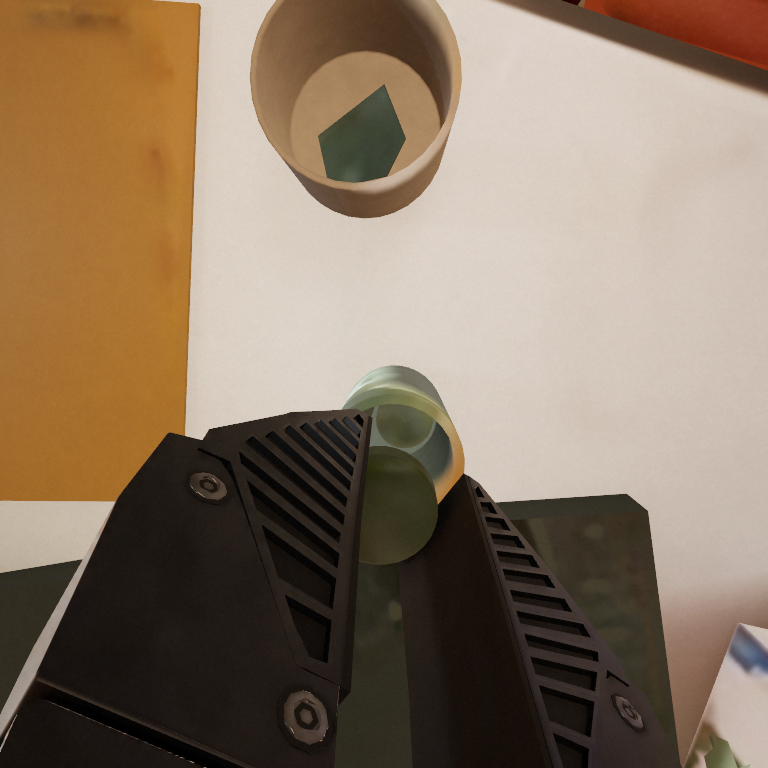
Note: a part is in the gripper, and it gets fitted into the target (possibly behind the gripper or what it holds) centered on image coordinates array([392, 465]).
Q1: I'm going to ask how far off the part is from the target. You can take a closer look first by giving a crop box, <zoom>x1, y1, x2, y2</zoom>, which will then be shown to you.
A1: <zoom>210, 330, 500, 620</zoom>
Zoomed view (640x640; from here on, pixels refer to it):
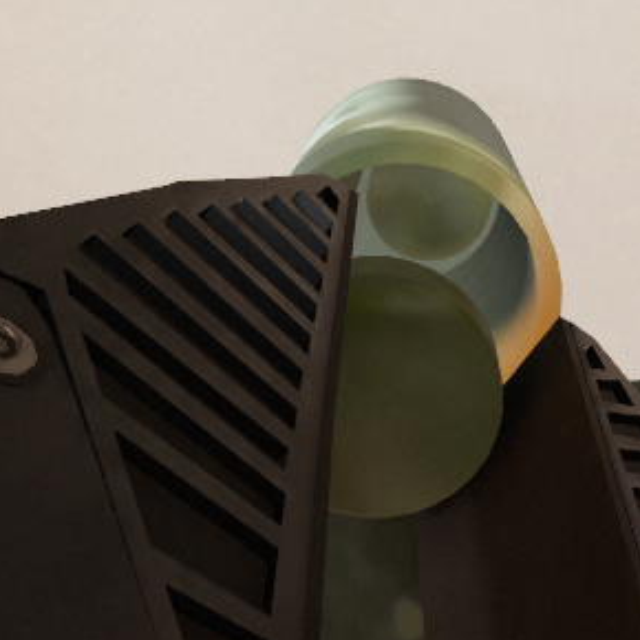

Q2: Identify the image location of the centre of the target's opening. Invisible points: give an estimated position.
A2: (403, 298)

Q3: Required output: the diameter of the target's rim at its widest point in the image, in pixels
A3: 276

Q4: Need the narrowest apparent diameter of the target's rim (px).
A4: 263

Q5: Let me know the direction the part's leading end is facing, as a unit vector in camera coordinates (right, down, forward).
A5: [0.03, -0.18, 0.98]

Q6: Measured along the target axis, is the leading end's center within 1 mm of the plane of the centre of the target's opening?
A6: no

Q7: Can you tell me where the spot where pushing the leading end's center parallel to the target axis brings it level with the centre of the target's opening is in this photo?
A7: (379, 321)

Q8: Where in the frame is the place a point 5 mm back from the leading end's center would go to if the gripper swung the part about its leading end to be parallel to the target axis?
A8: (373, 391)

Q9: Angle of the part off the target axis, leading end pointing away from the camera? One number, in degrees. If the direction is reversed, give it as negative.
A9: -1.6

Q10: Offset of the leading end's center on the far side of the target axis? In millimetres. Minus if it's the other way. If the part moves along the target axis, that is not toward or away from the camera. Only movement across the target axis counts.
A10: 3.1

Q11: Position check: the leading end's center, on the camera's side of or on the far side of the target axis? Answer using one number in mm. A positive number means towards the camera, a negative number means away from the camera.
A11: -3.1

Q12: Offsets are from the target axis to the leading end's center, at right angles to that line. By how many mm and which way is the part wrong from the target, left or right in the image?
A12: 2.6 mm left
